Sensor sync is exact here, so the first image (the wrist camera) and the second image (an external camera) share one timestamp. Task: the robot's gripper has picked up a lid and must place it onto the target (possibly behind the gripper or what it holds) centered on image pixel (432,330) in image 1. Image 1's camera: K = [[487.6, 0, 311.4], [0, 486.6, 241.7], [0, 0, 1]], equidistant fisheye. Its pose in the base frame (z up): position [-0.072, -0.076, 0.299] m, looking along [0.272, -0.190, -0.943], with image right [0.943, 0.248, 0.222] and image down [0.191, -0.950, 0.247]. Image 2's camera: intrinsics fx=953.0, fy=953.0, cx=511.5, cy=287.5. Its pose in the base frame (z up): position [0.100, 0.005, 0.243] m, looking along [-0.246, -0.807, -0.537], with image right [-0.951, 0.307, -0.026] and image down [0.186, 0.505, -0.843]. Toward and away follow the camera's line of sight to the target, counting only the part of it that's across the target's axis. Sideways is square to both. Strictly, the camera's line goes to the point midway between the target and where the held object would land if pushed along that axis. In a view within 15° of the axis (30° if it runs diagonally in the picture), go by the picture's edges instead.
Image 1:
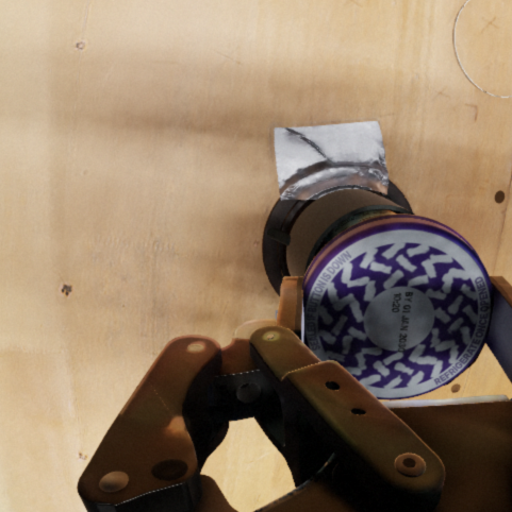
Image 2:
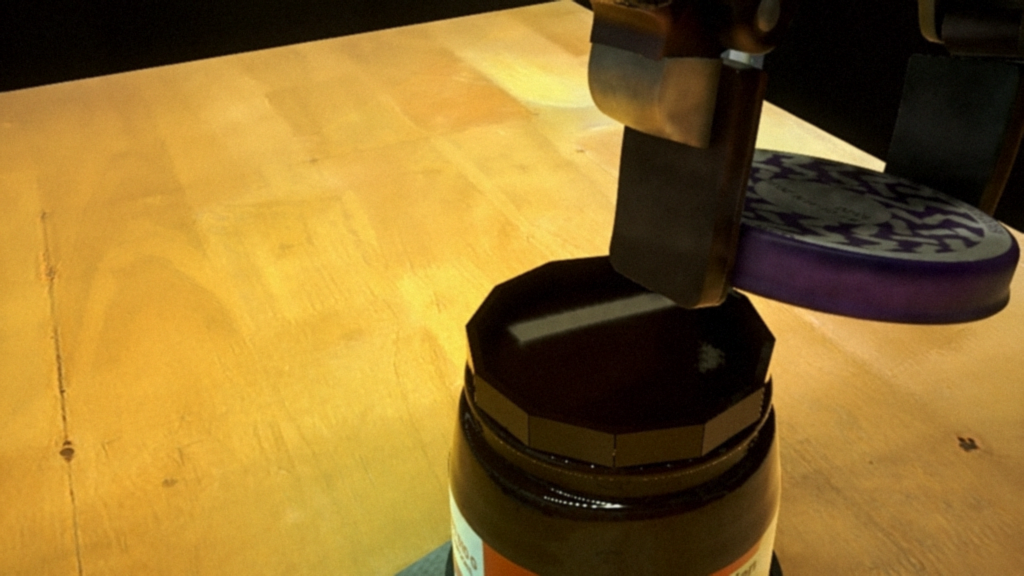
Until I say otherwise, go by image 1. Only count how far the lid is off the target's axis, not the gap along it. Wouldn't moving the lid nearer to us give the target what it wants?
No

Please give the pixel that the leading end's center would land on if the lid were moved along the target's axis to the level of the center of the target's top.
(375, 288)

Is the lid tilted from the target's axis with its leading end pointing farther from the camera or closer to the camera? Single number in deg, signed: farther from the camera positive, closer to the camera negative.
7

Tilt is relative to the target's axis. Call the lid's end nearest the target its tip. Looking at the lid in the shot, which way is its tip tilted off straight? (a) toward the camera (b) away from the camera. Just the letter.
b

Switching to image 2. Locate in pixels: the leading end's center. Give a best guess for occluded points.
(809, 246)

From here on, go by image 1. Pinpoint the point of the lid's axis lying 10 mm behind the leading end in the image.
(400, 321)

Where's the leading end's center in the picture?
(395, 308)

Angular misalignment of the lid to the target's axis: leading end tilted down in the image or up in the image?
Up

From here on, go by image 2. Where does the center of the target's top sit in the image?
(618, 331)

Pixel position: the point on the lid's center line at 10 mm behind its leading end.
(823, 193)

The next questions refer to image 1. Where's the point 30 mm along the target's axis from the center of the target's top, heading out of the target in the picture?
(468, 363)

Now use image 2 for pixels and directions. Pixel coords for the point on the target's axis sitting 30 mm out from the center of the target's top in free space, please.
(624, 195)

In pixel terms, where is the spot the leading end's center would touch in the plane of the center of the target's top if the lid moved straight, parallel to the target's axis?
(794, 338)

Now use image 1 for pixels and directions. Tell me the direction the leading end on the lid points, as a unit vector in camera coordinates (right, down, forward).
[0.01, -0.31, 0.95]

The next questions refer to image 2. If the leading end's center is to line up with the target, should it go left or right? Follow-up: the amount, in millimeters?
33.4 mm left

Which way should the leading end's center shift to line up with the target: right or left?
Left
